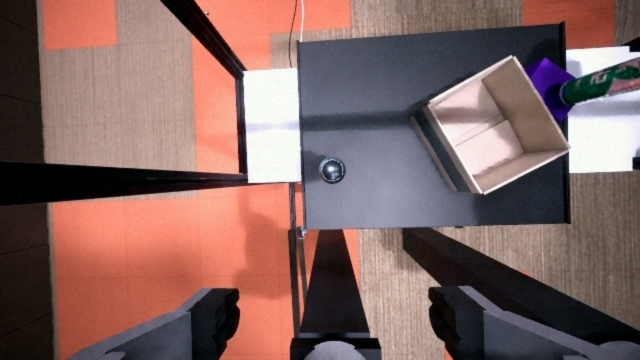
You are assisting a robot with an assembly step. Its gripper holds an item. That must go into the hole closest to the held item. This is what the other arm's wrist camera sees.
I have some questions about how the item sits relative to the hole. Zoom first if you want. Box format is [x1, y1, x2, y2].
[500, 40, 640, 180]
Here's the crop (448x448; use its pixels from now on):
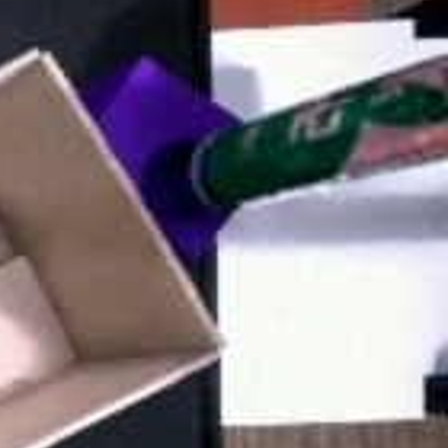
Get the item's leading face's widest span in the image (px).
83 px
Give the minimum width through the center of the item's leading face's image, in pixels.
71 px
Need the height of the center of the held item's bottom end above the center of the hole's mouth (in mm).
23.6 mm
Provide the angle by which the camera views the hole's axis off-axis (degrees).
49.3°
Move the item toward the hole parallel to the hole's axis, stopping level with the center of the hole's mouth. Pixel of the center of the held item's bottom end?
[182, 186]
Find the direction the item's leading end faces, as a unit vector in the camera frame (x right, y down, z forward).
[-0.09, -0.05, 0.99]
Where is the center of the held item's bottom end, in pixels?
[225, 171]
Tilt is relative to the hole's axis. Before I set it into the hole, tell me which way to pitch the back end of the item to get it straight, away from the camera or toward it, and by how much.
Toward the camera by 6.6°
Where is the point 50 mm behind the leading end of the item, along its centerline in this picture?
[346, 136]
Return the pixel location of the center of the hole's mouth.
[184, 181]
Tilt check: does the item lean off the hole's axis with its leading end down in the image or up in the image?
Up
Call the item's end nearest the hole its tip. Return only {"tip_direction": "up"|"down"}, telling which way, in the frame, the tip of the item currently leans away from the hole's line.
{"tip_direction": "up"}
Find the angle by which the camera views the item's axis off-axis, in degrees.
57.4°
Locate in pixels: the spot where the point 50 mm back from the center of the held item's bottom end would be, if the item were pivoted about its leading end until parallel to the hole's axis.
[335, 132]
